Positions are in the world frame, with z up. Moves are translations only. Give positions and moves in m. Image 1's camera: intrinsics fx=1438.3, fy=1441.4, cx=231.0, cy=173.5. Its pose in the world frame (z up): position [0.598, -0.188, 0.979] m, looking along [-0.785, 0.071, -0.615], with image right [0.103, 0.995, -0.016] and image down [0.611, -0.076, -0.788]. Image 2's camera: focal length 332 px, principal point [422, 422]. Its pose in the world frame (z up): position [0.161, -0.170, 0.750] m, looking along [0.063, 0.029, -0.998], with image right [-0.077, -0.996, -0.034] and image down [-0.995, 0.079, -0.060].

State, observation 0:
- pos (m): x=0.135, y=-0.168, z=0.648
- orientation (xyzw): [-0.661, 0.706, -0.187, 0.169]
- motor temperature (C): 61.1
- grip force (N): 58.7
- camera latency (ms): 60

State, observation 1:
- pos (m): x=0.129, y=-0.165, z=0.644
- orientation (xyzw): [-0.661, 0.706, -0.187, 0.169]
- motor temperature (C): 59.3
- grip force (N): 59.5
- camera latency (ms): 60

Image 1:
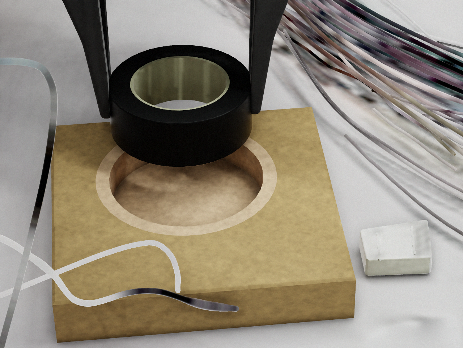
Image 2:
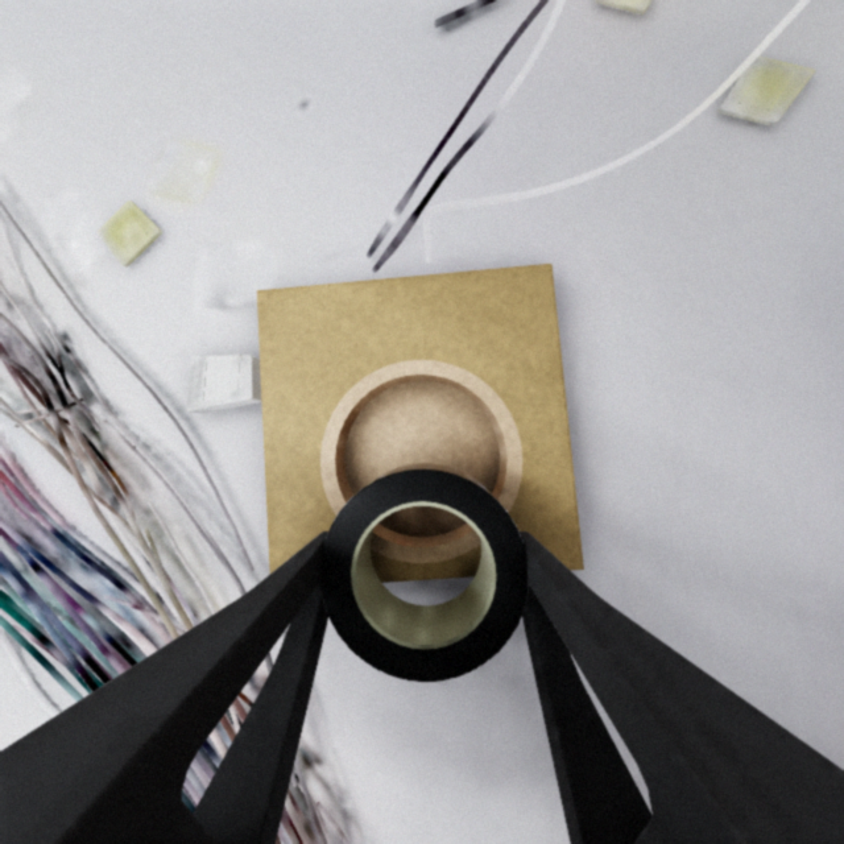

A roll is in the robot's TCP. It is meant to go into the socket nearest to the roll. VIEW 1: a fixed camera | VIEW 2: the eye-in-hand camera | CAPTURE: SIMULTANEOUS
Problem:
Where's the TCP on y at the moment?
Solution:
-0.165 m

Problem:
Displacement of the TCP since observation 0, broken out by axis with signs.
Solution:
x=-0.006, y=0.003, z=-0.004

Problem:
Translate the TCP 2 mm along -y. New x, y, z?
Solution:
x=0.129, y=-0.167, z=0.644

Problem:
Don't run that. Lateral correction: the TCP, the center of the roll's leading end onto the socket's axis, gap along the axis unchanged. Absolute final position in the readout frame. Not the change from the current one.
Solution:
x=0.159, y=-0.165, z=0.644
